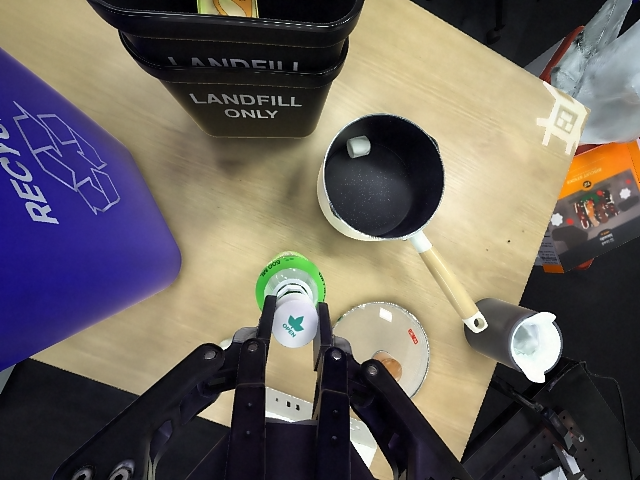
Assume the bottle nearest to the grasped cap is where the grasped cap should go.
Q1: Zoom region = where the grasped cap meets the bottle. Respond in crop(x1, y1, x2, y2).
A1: crop(240, 270, 340, 370)
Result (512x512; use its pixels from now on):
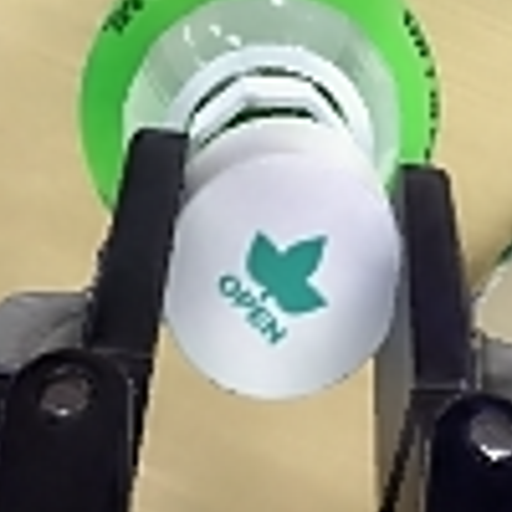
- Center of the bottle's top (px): (270, 181)
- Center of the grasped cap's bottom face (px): (278, 226)
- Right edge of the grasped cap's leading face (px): (388, 222)
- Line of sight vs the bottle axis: 14°
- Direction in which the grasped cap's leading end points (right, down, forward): [-0.13, 0.02, 0.99]
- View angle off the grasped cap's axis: 16°

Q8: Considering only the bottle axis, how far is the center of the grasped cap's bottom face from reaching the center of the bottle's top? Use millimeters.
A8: Unclear when looking along the axis: about 0 to 18 mm. A side view would help.
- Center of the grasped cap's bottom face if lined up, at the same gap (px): (271, 185)
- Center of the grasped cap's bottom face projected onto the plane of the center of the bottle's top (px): (278, 222)
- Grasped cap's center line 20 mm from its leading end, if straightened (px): (283, 273)

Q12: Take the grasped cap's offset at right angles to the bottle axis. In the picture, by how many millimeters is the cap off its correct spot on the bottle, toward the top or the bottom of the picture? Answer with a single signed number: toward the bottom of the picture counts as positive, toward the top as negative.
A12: +5.6 mm

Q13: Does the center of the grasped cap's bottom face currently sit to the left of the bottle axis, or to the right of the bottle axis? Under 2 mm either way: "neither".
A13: neither

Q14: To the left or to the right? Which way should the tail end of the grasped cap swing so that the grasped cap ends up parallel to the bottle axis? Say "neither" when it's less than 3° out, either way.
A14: neither
